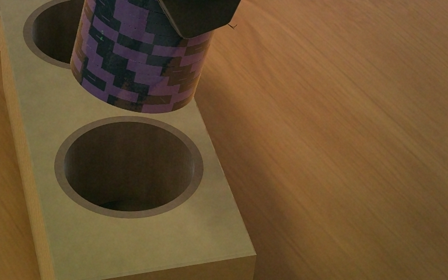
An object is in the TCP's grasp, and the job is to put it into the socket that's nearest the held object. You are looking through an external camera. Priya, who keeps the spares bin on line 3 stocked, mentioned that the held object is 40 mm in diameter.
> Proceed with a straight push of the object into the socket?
No. Swing the object's top 12° left and 5° toward the camera, pivoting on its bottom. Then push it straight in.
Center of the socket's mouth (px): [129, 164]
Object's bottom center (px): [133, 75]
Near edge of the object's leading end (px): [133, 112]
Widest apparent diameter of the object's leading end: 128 px
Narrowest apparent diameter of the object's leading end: 68 px
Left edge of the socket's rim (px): [63, 162]
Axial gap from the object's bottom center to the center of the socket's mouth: 38.2 mm
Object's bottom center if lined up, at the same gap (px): [131, 75]
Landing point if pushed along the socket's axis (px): [130, 163]
